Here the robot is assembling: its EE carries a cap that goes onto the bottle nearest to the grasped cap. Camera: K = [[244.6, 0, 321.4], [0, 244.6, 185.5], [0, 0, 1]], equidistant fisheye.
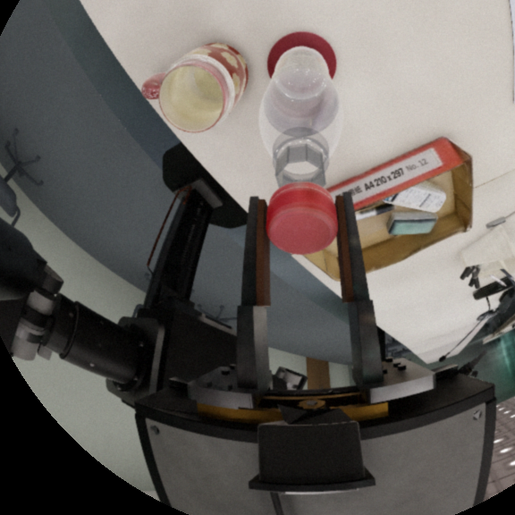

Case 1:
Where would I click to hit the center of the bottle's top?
(300, 179)

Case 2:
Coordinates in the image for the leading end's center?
(301, 207)

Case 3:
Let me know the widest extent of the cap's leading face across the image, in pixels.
65 px

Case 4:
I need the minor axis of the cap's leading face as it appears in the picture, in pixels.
50 px

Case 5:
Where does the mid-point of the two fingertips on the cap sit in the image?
(301, 203)

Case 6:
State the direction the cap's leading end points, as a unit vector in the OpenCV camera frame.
[-0.08, -0.58, 0.81]

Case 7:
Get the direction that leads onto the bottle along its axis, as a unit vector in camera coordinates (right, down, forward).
[-0.07, -0.67, 0.74]

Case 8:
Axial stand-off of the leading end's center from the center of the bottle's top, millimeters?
15.0 mm

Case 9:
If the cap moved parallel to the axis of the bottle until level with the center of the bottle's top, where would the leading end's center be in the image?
(301, 187)

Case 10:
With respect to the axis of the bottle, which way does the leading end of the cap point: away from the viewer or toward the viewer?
away

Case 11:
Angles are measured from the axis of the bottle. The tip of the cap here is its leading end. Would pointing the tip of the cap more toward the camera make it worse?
No

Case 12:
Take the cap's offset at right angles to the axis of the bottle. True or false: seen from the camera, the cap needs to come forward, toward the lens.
True

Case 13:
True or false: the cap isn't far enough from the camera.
False
